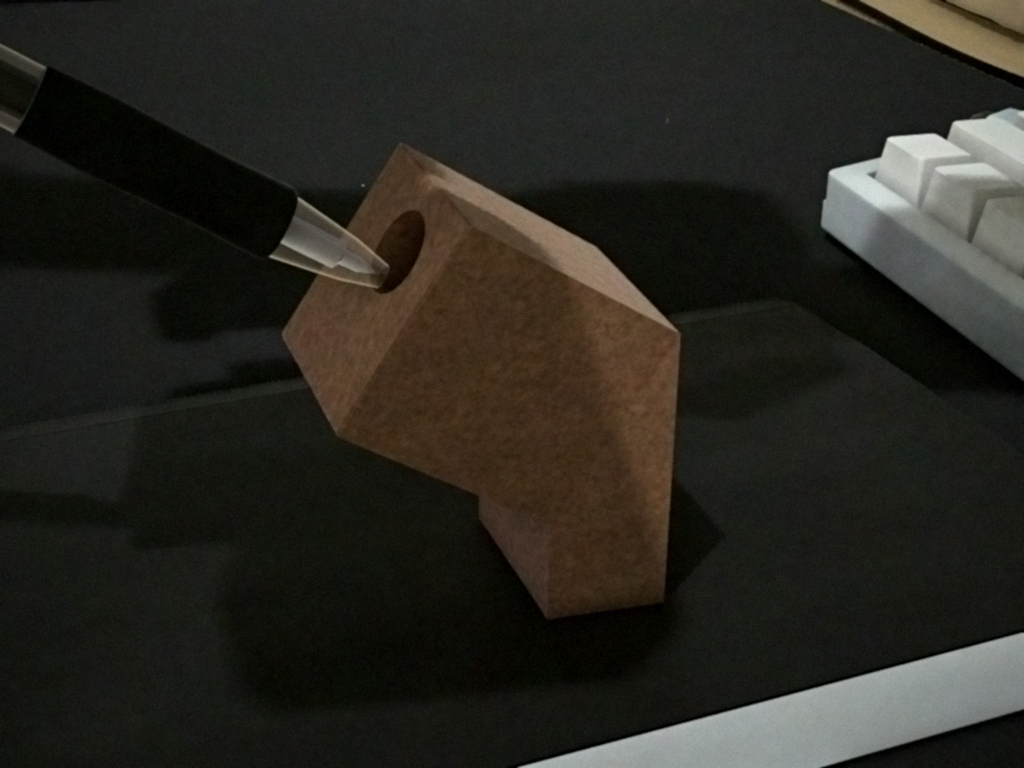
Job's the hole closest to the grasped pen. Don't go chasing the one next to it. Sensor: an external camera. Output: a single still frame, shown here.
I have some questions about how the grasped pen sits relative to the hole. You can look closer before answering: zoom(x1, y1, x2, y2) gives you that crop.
zoom(100, 80, 480, 460)
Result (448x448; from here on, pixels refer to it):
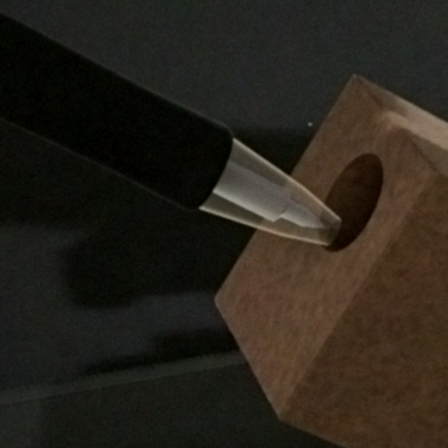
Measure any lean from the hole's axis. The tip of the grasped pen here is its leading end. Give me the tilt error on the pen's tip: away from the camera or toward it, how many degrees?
Toward the camera, 10°
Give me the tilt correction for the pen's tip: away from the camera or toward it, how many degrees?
Away from the camera, 10°
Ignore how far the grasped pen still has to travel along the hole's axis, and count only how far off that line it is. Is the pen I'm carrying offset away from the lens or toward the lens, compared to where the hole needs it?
It's offset toward the lens.
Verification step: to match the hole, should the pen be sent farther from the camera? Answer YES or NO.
YES
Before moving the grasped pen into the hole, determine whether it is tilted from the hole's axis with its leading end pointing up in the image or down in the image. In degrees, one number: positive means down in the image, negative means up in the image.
1
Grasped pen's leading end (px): [333, 231]
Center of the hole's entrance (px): [350, 202]
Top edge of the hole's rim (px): [374, 153]
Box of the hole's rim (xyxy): [318, 152, 383, 252]
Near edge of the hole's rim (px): [373, 213]
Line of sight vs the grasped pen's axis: 73 deg
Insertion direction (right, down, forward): [0.77, 0.36, 0.53]
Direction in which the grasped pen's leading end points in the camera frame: [0.83, 0.41, 0.38]
